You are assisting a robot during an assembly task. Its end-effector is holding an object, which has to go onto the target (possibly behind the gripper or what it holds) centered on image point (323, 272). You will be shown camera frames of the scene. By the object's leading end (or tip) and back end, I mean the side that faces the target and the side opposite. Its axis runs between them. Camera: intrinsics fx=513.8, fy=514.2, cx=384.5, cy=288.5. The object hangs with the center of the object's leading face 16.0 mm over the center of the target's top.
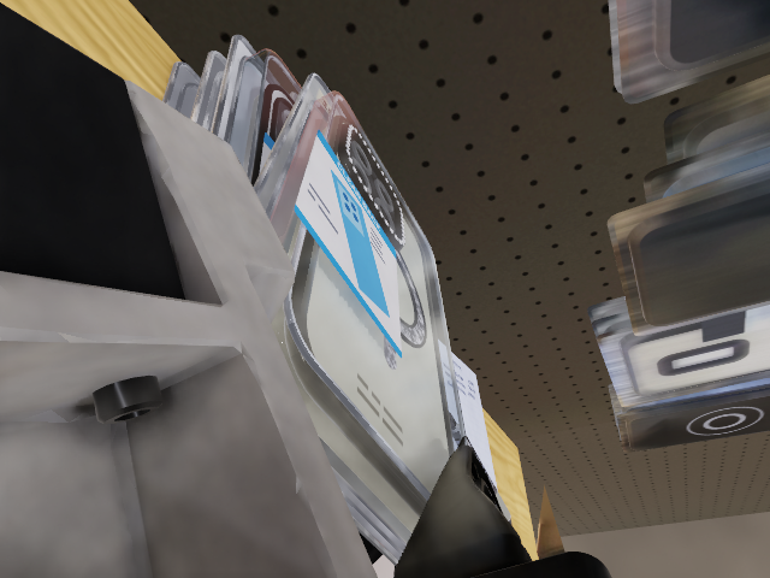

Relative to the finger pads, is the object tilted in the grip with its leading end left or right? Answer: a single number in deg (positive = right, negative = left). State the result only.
-89.9

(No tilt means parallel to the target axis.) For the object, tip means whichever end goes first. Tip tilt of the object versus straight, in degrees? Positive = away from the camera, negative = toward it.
-4.6°

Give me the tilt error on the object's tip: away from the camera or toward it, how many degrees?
Toward the camera, 4.6°

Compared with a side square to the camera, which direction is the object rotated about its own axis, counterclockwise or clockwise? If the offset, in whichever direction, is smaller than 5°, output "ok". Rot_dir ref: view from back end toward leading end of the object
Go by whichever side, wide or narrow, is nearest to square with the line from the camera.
counterclockwise

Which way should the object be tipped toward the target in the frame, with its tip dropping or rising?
rising

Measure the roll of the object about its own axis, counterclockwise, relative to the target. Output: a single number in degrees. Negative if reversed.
-19.3

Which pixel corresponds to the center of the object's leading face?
(362, 262)

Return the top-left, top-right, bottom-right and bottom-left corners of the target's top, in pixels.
(269, 37), (372, 184), (388, 550), (198, 498)

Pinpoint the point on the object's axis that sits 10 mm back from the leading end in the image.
(386, 250)

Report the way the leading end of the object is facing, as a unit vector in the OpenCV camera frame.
[-0.87, 0.41, 0.27]

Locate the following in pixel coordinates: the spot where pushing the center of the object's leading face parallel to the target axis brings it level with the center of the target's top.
(325, 275)

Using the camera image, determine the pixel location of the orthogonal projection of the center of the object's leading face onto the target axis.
(361, 259)
